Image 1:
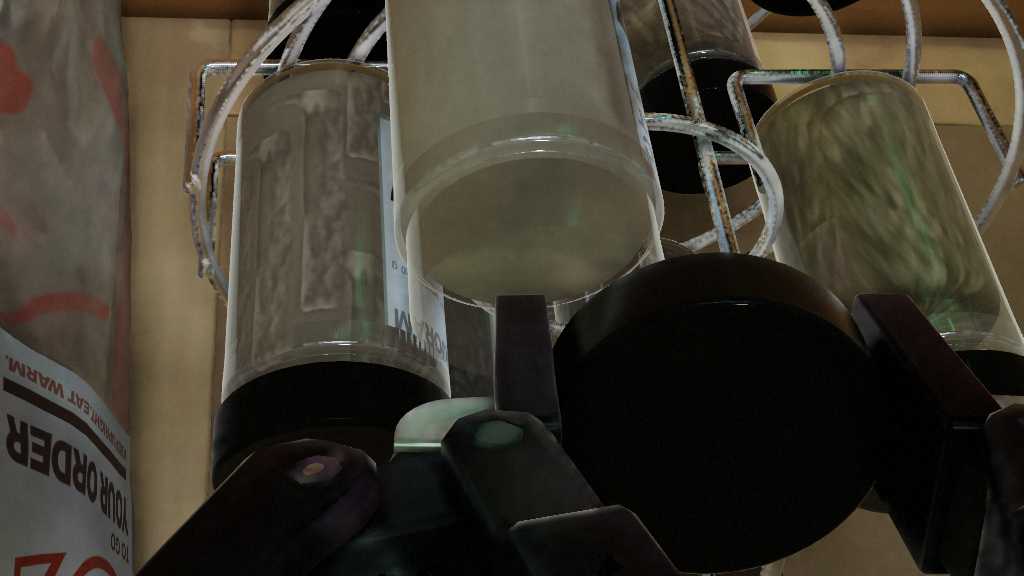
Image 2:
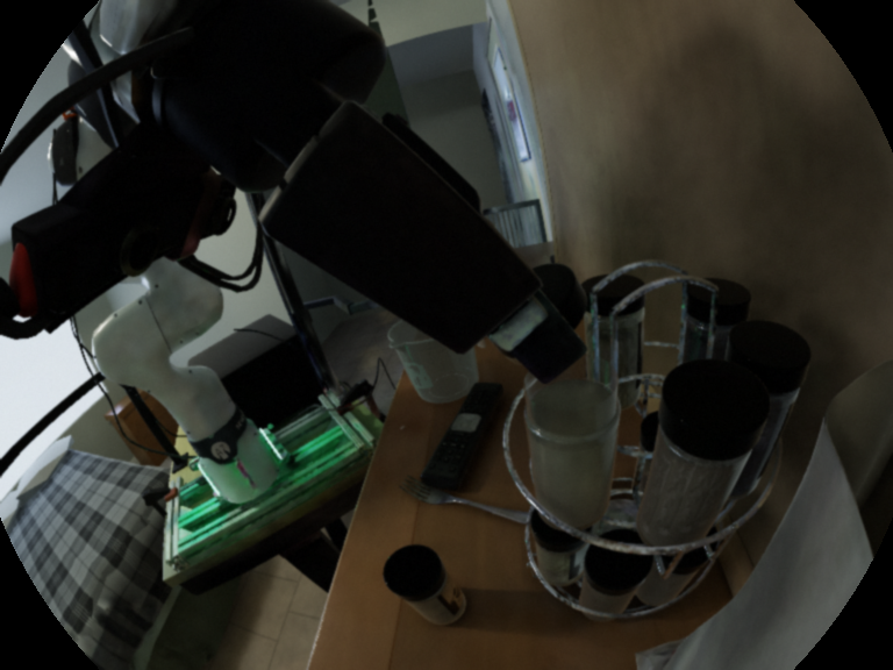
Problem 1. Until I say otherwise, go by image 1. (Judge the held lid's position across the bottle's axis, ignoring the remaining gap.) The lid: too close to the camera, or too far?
Too close
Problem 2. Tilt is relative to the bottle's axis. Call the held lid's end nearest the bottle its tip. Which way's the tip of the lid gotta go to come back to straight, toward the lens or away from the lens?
Toward
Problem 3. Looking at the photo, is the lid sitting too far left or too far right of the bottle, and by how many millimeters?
Too far right, 21.0 mm
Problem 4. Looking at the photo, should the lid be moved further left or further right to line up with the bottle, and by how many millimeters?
Further left, 21.0 mm
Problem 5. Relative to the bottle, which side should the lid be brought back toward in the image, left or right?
Left
